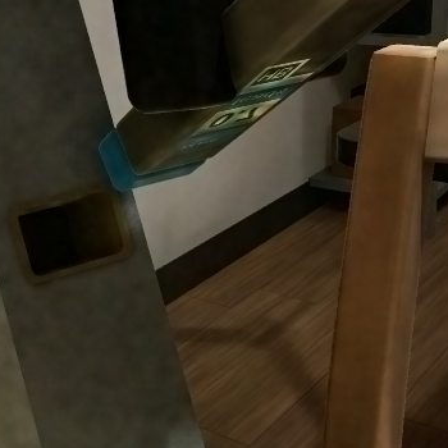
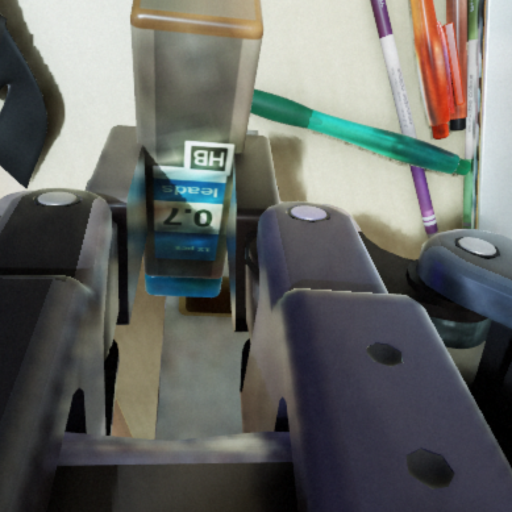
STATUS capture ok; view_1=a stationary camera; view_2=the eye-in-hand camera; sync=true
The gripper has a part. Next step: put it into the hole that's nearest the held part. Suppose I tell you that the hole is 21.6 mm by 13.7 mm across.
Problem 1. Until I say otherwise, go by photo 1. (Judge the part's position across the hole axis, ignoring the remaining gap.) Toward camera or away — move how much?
12.7 mm toward the camera.

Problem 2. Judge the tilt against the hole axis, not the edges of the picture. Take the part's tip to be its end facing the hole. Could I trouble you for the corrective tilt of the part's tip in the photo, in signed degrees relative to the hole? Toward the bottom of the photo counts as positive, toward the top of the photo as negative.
-11°

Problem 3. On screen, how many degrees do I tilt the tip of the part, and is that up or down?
11°, up

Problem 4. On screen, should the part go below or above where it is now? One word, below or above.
below

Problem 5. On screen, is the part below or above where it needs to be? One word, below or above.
above

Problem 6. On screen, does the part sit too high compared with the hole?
Yes
